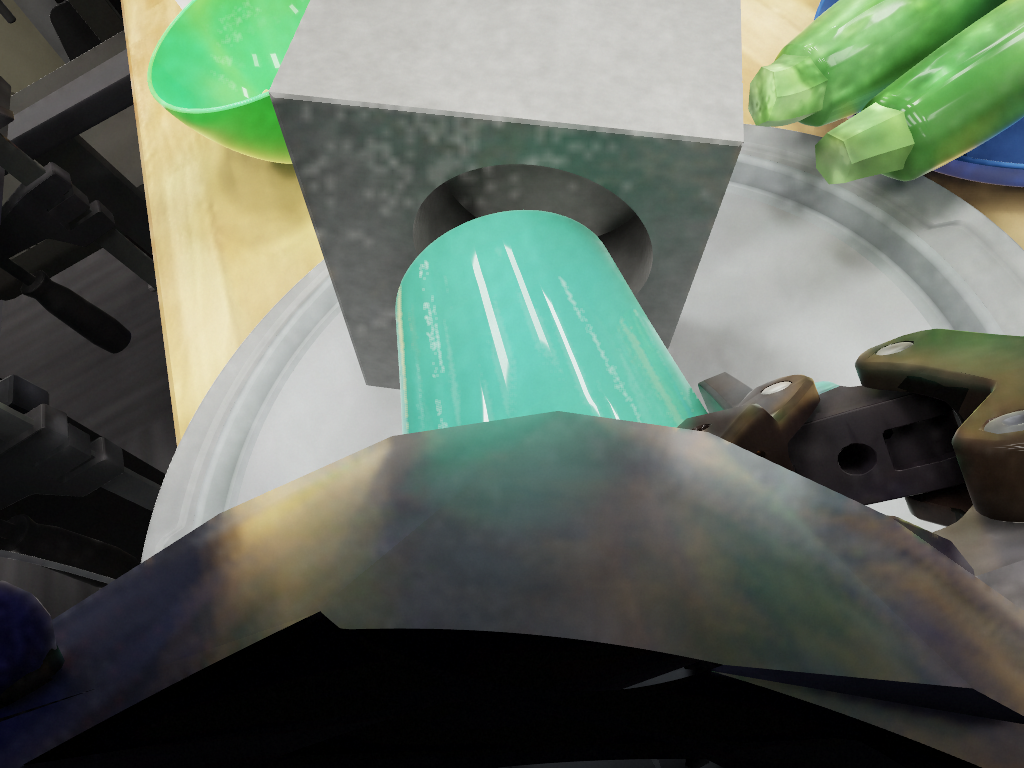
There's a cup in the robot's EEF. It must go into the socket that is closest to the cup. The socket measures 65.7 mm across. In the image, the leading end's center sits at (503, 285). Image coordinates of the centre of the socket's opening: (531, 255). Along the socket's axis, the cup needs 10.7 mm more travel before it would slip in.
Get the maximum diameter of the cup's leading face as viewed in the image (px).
206 px
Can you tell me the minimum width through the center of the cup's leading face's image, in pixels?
137 px
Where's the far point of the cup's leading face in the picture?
(497, 349)
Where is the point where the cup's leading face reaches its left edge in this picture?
(400, 294)
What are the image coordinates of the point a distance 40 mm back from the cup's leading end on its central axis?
(539, 407)
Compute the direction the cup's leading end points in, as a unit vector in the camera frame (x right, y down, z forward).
[-0.22, -0.80, 0.56]
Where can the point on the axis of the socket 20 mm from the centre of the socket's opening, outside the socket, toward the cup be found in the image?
(521, 314)
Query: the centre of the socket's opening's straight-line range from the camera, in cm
20.4 cm
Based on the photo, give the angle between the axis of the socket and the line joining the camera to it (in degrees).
51 degrees
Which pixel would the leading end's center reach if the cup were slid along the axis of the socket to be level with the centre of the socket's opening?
(508, 255)
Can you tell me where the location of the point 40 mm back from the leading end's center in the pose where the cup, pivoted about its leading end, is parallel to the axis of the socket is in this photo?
(479, 417)
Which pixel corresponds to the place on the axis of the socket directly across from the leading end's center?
(525, 286)
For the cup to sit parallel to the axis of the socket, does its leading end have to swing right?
yes
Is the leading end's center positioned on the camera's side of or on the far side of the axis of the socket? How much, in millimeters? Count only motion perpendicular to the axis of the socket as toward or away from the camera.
far side, 1.4 mm
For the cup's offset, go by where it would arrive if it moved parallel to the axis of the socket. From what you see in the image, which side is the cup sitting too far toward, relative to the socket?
The left
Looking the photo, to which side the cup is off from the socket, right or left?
Left
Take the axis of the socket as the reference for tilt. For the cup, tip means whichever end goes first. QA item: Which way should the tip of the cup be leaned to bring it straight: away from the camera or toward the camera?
The tip should be leaned 8° toward the camera.
